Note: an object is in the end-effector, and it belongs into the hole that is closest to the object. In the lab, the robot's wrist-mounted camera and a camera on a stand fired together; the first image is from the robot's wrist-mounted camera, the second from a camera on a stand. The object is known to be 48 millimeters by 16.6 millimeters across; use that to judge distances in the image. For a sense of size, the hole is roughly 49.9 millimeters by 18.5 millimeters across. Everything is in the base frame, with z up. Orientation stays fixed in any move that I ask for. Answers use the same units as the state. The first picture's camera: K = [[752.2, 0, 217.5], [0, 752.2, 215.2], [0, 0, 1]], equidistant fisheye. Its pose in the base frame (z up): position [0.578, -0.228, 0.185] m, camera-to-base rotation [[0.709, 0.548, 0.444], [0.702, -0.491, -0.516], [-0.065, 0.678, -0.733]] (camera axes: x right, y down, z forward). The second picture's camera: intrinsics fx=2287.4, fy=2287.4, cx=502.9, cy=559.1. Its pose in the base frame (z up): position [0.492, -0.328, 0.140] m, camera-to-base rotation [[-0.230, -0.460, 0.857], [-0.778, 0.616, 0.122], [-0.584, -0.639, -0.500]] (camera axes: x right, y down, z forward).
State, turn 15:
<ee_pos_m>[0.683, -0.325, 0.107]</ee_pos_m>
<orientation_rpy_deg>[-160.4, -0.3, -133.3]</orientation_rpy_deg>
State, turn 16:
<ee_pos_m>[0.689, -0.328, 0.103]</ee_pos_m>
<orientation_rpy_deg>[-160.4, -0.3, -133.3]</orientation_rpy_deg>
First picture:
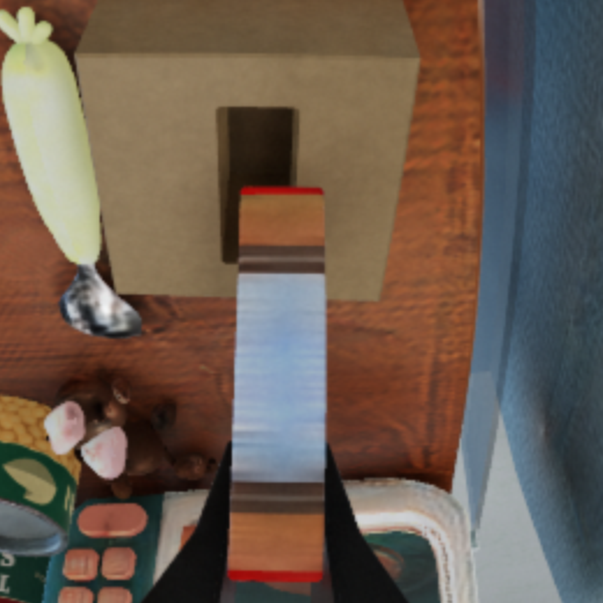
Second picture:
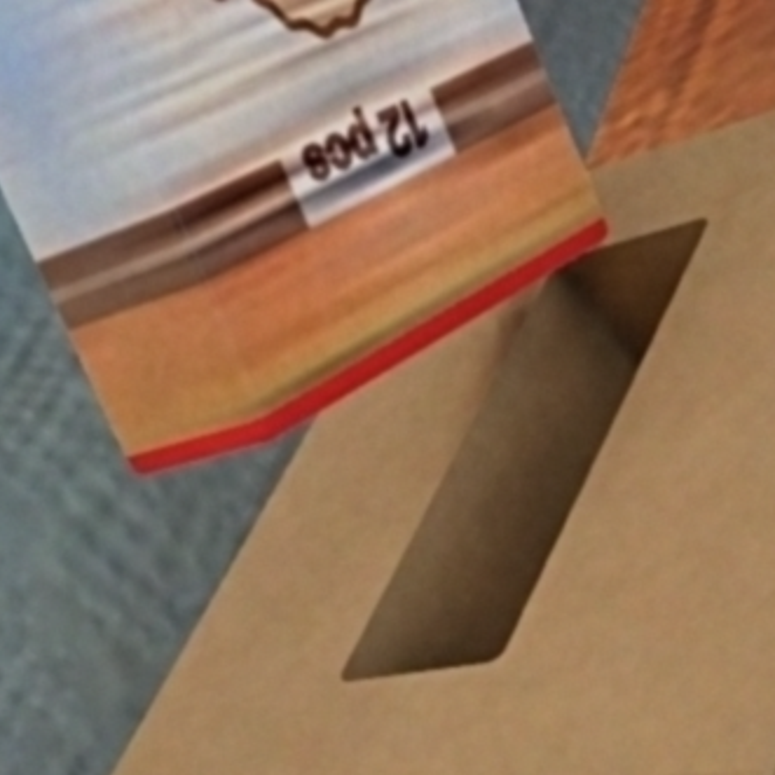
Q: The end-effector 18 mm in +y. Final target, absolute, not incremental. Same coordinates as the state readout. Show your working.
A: Now at [0.689, -0.328, 0.103]
Move by [0.000, 0.018, 0.000]
x: 0.689 + 0.000 = 0.689
y: -0.328 + 0.018 = -0.310
z: 0.103 + 0.000 = 0.103
Answer: [0.689, -0.310, 0.103]
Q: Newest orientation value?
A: [-160.4, -0.3, -133.3]
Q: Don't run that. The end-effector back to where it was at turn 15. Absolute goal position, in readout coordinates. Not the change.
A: [0.683, -0.325, 0.107]
